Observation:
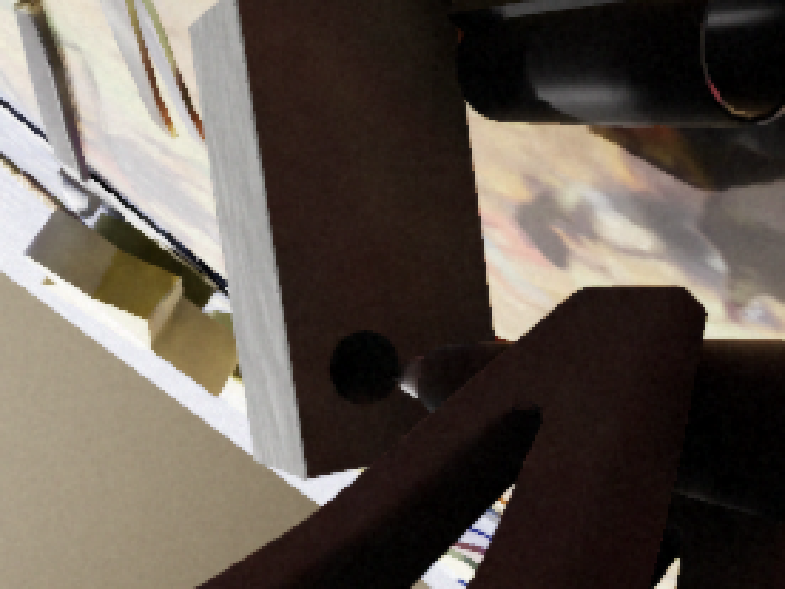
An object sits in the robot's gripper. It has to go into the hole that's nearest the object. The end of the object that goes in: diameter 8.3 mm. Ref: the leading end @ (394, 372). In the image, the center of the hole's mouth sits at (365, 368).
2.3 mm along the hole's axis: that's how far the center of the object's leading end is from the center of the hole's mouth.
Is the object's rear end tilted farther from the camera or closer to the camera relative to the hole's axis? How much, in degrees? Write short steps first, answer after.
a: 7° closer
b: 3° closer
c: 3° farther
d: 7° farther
Leading end at (394, 372)
50 mm back along its center line: (675, 413)
If it were straight, that would be at (617, 399)
The difference has a component of 61.5 px farther from the camera
At about 9.77 px/mm, that's 61.5 / 9.77 = 6.3 mm
Its rear end leans asin(6.3 / 50) = 7° that way, so its leading end points closer to the camera
So: d
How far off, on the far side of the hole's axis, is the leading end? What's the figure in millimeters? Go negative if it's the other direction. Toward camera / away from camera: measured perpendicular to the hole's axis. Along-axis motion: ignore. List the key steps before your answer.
Leading end at (394, 372), hole at (365, 368)
Gap along the axis ≈ 2.3 mm
Pushed straight in, it lands at (387, 371)
Its miss has a component of 22.4 px farther from the camera
Scale that way ≈ 7.57 px/mm
Offset = 22.4 / 7.57 = 3.0 mm
So: 3.0
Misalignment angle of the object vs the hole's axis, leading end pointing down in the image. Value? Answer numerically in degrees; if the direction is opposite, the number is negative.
-1
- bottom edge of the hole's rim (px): (360, 405)
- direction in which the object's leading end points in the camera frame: [-0.49, -0.11, 0.87]
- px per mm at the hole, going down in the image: 8.2
